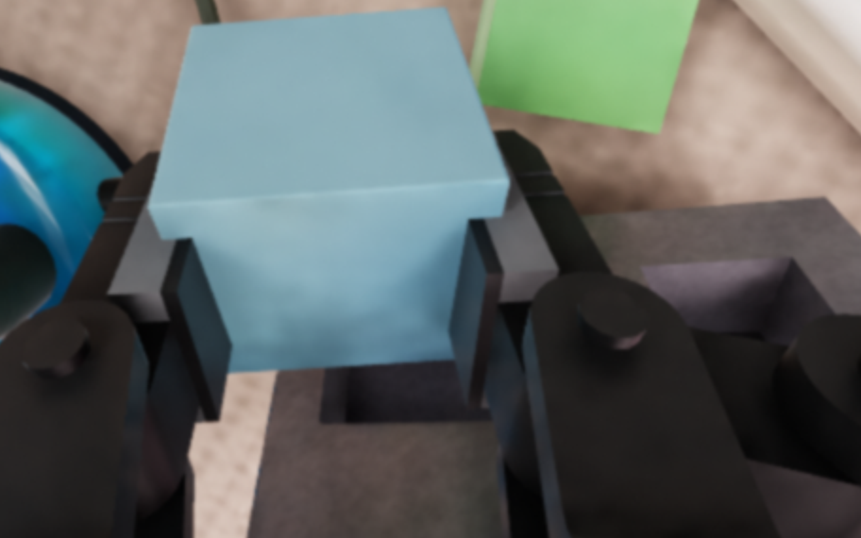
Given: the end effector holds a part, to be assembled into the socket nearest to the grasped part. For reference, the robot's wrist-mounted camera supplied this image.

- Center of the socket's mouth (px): (426, 331)
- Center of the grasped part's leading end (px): (338, 268)
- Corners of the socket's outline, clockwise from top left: (335, 267), (515, 255), (553, 419), (318, 424)
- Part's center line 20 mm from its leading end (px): (332, 182)
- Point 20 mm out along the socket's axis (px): (417, 254)
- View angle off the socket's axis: 38°
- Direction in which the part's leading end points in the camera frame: [0.05, 0.67, 0.74]
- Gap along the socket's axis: 21.5 mm
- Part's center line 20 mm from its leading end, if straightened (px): (314, 169)
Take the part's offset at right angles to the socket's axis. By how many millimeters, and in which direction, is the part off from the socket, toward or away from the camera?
1.6 mm toward the camera
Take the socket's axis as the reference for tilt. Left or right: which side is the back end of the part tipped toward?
Right
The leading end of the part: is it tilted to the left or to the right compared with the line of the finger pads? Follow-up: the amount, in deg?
0°
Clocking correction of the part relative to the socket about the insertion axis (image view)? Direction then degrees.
CW 6 deg
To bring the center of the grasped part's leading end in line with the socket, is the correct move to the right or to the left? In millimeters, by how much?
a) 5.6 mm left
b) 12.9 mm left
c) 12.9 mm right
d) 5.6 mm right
c
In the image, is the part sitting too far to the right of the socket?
No
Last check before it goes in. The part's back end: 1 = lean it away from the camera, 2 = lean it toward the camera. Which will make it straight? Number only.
1
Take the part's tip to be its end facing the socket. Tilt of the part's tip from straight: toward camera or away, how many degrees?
Away, 10°
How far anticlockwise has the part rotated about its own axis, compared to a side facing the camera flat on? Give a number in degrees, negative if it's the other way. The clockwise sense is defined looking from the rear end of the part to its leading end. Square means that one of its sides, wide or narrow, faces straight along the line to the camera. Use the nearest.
0
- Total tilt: 12°
